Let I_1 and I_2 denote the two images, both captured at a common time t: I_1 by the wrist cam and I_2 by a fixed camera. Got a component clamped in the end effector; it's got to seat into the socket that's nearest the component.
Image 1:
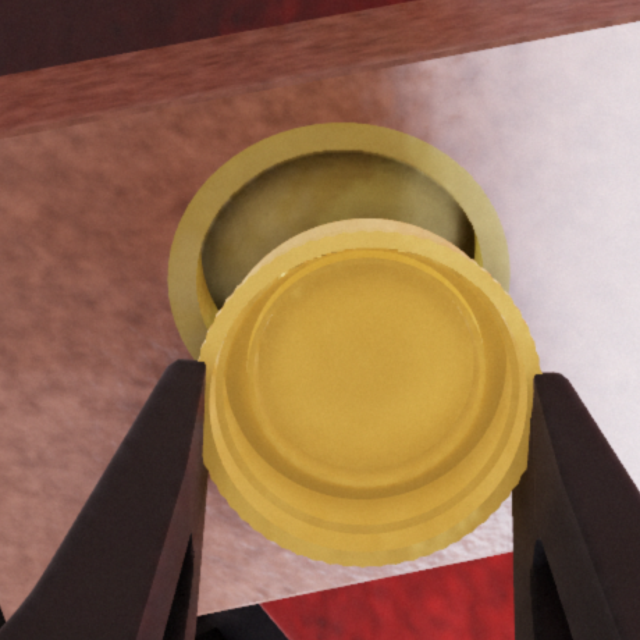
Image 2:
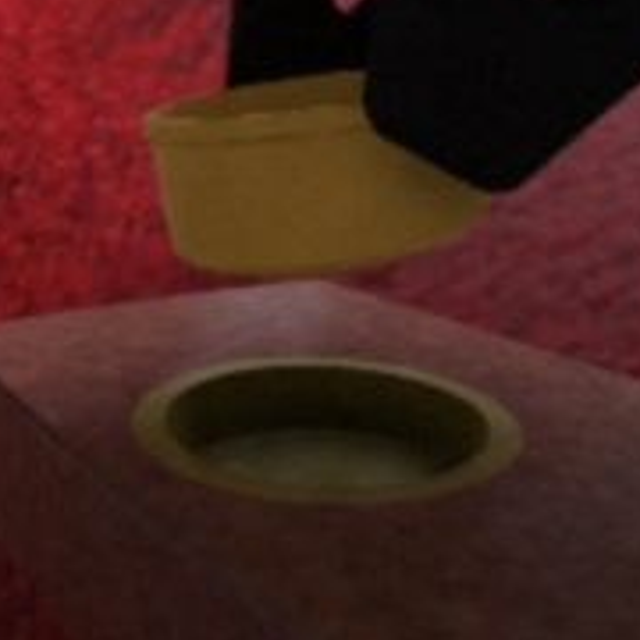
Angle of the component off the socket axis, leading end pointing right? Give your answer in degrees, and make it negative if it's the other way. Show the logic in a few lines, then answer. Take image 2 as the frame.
Leading end at (329,226)
10 mm back along its center line: (320,121)
If it were straight, that would be at (341,120)
The difference has a component of 21.0 px left
At about 10.83 px/mm, that's 21.0 / 10.83 = 1.9 mm
Its tail end leans asin(1.9 / 10) = 11° that way, so its leading end points right
Answer: 11
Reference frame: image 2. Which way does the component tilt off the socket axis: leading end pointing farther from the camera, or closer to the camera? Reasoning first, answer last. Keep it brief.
If it were straight, the component would be seen about 82° from end-on
It's seen about 75° from end-on
Its tail end leans 82 - 75 = 7° closer to the camera, so its leading end points farther from the camera
Answer: farther
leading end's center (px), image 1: (366,362)
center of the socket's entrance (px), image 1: (341,283)
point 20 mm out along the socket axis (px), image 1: (347,373)
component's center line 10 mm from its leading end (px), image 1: (369,392)
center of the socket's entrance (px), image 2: (327,414)
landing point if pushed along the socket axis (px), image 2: (316,408)
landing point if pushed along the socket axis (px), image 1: (359,281)
